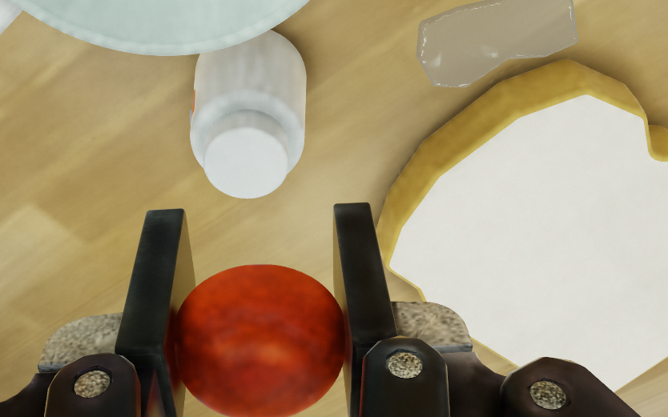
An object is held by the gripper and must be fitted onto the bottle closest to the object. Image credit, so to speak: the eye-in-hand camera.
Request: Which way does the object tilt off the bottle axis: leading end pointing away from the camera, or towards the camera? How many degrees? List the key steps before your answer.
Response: Leading end at (260, 331)
10 mm back along its center line: (259, 371)
If it were straight, that would be at (259, 376)
The difference has a component of 4.2 px towards the camera
At about 4.03 px/mm, that's 4.2 / 4.03 = 1.0 mm
Its tail end leans asin(1.0 / 10) = 6° that way, so its leading end points away from the camera
Answer: Away, 6°

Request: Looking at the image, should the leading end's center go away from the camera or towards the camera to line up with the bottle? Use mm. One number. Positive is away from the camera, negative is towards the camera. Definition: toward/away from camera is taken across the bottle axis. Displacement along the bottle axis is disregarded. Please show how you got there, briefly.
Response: Leading end at (260, 331), bottle at (246, 165)
Gap along the axis ≈ 65.0 mm
Pushed straight on, it lands at (264, 138)
Its miss has a component of 28.4 px towards the camera
Scale that way ≈ 3.33 px/mm
Offset = 28.4 / 3.33 = 8.5 mm
Answer: 8.5

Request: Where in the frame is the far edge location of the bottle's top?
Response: (244, 200)

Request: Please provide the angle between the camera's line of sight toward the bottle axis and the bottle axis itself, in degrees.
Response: 34°

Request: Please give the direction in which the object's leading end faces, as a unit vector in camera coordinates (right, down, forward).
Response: [-0.07, -0.50, 0.86]

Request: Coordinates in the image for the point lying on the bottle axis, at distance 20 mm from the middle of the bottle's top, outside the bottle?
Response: (243, 212)
